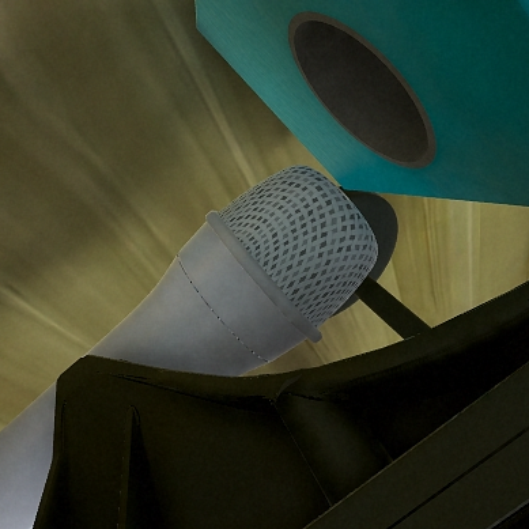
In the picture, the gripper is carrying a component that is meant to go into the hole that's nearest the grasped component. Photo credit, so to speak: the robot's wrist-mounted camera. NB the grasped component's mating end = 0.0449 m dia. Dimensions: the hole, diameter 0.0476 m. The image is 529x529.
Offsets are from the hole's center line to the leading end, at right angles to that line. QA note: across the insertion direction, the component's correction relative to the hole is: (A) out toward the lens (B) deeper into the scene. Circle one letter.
A
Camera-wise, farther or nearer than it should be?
Farther
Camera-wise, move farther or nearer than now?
Nearer
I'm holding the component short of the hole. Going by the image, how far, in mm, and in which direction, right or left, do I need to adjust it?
19 mm, left
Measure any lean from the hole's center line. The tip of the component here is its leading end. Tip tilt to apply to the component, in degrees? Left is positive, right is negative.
+4°
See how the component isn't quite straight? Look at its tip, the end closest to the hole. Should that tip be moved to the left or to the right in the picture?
Left
